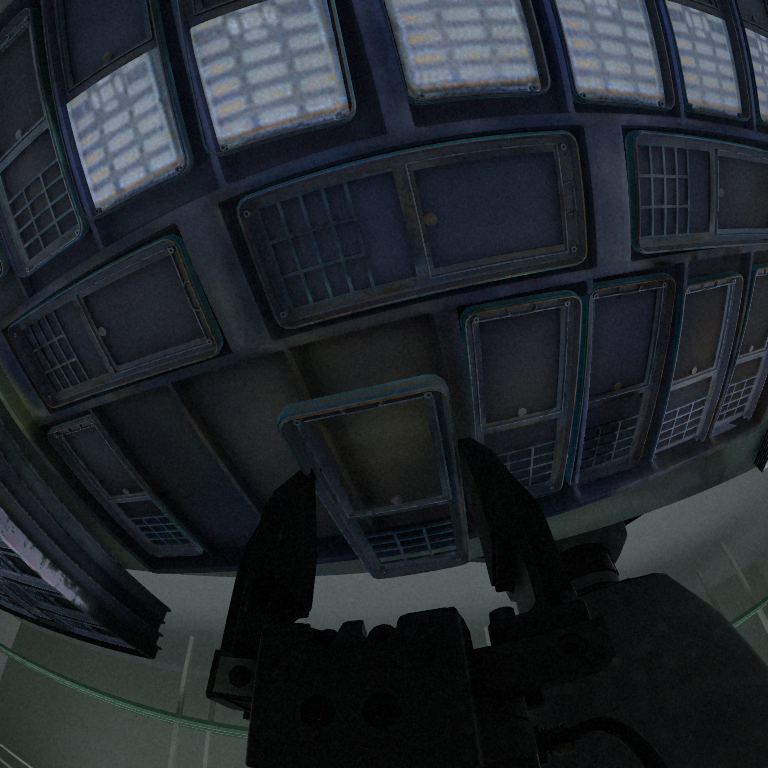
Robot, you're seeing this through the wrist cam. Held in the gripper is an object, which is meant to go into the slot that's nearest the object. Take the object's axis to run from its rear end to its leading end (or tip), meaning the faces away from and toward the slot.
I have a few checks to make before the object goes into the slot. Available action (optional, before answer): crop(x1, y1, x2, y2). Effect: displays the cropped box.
crop(170, 290, 620, 740)
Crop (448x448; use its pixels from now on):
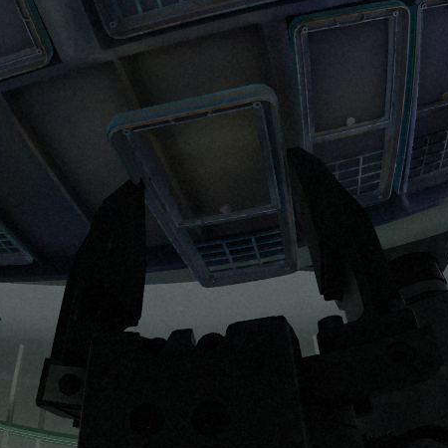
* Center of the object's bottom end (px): [226, 210]
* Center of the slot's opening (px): [229, 163]
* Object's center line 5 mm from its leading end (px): [227, 219]
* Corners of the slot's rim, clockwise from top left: [117, 58], [261, 18], [302, 228], [209, 249]
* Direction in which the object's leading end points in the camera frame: [-0.06, -0.61, 0.79]
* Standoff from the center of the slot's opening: 32.3 mm
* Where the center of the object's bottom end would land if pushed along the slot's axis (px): [221, 160]

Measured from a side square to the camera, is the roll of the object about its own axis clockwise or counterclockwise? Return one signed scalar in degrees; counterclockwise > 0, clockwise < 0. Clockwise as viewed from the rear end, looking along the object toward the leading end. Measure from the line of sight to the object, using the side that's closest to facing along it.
8

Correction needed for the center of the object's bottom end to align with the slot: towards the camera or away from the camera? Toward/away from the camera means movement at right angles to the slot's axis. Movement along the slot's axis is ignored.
Away

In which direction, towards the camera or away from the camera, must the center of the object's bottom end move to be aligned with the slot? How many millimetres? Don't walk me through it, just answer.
3.1 mm away

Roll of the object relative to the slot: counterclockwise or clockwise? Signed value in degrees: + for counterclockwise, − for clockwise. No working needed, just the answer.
-2

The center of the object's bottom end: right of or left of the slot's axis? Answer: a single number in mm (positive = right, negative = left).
-3.8

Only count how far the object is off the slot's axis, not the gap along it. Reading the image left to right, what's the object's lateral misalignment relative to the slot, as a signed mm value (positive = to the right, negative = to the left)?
-3.8 mm

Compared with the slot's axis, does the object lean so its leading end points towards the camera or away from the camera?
Towards

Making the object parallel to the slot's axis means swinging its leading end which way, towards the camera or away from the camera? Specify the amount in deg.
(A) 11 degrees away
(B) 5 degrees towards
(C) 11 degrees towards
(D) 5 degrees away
D
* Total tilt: 5 degrees
